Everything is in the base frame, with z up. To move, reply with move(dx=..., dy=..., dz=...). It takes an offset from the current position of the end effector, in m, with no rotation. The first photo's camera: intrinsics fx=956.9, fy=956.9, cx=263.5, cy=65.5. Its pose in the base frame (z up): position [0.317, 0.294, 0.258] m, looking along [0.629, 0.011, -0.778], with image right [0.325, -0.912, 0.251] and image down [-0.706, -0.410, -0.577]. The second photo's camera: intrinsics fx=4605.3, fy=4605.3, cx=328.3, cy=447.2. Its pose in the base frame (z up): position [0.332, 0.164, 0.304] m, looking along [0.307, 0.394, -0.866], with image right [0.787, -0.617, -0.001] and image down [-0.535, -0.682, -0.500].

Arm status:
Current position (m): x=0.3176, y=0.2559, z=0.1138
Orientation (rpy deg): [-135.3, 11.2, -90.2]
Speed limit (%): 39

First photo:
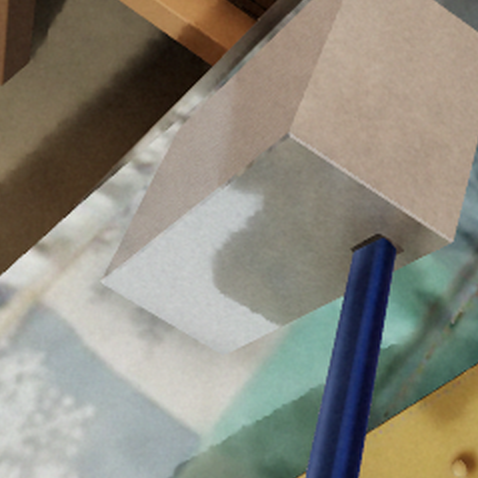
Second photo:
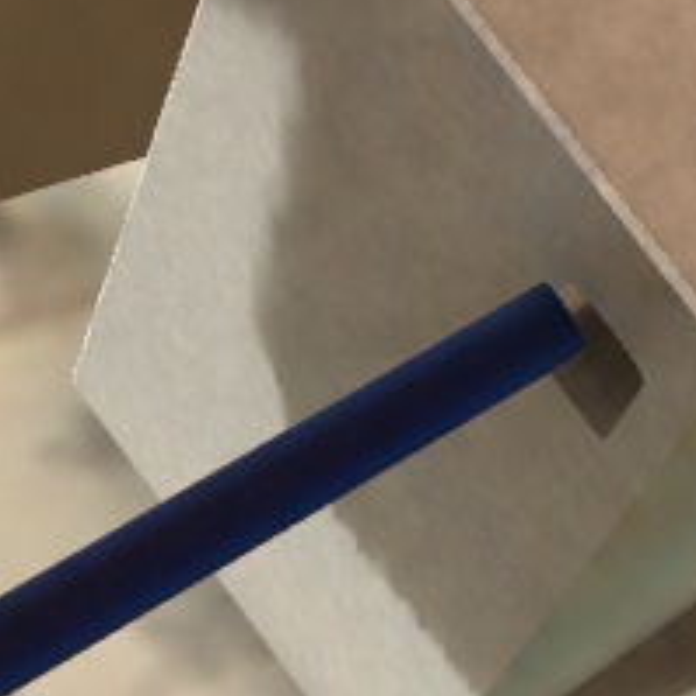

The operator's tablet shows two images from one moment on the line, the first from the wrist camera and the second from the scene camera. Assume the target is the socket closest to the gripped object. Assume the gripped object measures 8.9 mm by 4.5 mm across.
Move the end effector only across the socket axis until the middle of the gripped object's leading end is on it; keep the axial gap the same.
move(dx=0.0000, dy=-0.0012, dz=-0.0043)
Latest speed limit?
39%
